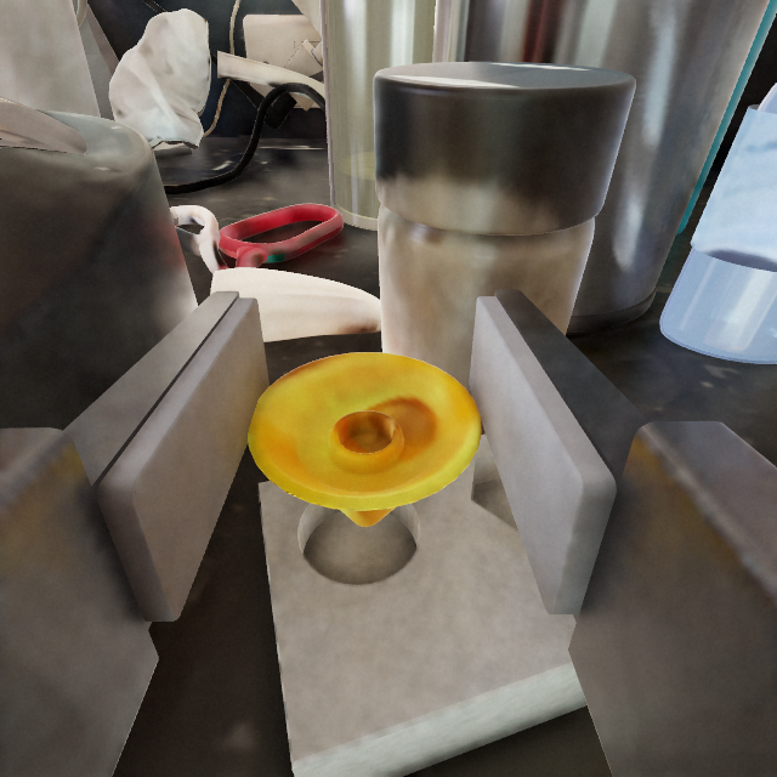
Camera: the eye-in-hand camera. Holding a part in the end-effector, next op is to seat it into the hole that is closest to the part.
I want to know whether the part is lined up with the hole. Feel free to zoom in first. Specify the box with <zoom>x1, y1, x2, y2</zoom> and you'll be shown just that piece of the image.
<zoom>230, 340, 630, 740</zoom>
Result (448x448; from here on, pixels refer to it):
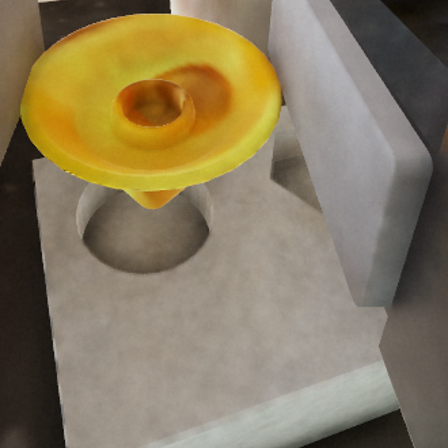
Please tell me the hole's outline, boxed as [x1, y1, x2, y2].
[76, 157, 213, 273]
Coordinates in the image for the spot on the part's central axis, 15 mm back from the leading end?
[152, 93]
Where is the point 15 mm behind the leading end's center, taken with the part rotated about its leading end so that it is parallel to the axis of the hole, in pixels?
[152, 94]
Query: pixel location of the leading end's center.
[154, 162]
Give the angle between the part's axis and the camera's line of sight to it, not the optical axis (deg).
41 degrees
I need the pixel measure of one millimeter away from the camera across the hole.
4.4
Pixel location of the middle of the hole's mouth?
[145, 209]
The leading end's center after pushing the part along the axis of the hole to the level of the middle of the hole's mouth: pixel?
[155, 230]
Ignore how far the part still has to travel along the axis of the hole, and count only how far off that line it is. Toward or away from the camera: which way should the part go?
Away from the camera
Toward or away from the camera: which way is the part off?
Toward the camera
